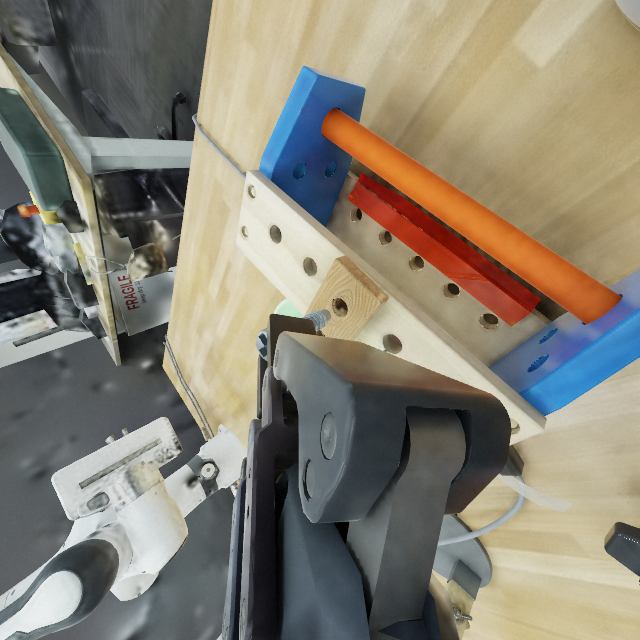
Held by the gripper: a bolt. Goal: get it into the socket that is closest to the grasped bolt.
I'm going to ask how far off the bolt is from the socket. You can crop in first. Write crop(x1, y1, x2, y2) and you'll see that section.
crop(270, 260, 370, 360)
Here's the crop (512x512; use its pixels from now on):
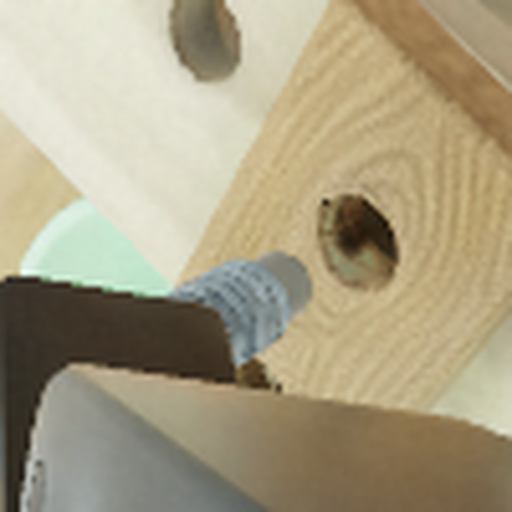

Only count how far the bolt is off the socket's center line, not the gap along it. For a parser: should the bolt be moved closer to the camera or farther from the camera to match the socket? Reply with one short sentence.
It should be moved farther from the camera.

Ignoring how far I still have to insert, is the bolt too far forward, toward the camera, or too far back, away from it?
It's too far forward.

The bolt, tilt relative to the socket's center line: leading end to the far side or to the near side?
Far side

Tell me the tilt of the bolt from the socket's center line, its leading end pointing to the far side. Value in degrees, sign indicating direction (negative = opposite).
+11.1

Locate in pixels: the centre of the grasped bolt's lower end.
(285, 282)

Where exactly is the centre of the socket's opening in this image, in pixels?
(355, 243)

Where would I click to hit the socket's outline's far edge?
(323, 260)

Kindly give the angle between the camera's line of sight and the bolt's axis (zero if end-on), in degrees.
36.9

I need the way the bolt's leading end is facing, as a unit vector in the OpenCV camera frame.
[0.53, -0.32, 0.78]

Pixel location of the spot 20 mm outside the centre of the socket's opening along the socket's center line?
(252, 300)

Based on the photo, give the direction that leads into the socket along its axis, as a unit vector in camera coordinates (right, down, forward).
[0.66, -0.37, 0.65]

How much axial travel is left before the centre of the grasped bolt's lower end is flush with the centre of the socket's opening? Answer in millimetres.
15.5 mm

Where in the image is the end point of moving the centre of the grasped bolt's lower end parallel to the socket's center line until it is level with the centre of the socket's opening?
(363, 239)
